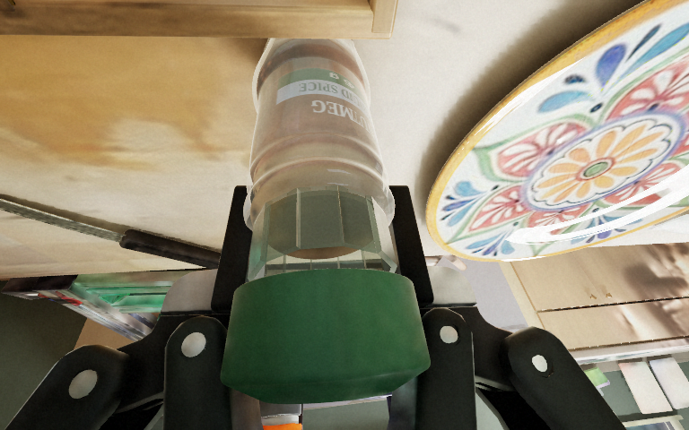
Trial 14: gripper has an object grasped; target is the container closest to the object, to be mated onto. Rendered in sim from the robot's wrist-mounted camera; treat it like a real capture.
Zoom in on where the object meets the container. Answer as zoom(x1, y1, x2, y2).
zoom(240, 190, 480, 430)
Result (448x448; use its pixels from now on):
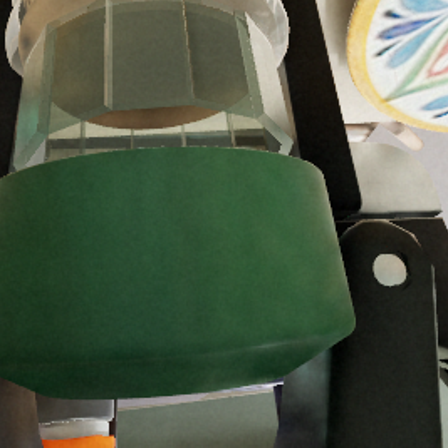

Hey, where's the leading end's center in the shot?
x=160, y=192

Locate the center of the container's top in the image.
x=157, y=167

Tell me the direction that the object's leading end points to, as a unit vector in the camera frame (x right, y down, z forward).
[-0.06, -0.88, 0.46]

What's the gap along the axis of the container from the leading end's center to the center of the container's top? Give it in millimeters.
3 mm

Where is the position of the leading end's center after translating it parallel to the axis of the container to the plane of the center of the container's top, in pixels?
x=158, y=167

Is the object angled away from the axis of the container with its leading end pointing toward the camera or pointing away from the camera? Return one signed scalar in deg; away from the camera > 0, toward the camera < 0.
-8

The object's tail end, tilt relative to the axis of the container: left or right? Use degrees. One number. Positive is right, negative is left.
-1
